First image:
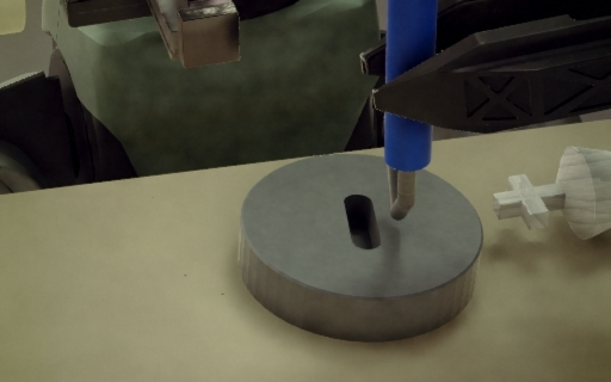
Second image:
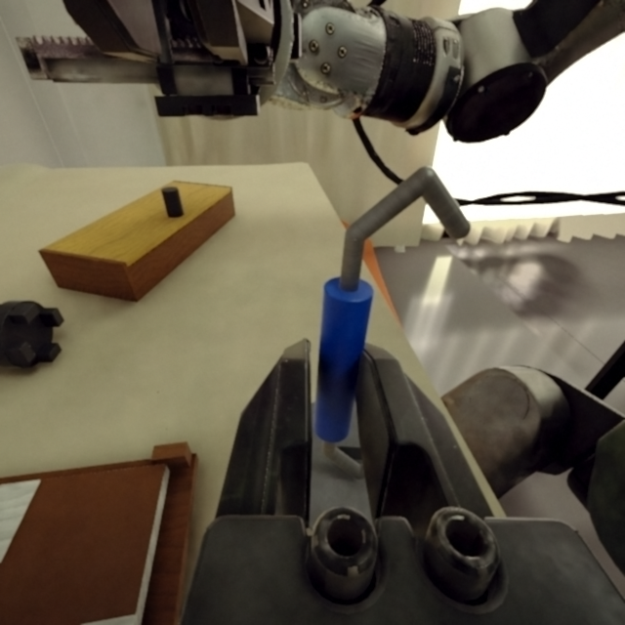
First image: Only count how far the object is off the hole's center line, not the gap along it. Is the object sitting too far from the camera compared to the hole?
No
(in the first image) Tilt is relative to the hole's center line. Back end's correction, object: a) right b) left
a
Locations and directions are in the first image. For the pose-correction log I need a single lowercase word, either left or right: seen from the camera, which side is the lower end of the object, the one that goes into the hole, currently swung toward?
right
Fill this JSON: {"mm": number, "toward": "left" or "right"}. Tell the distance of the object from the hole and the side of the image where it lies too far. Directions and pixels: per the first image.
{"mm": 10.3, "toward": "right"}
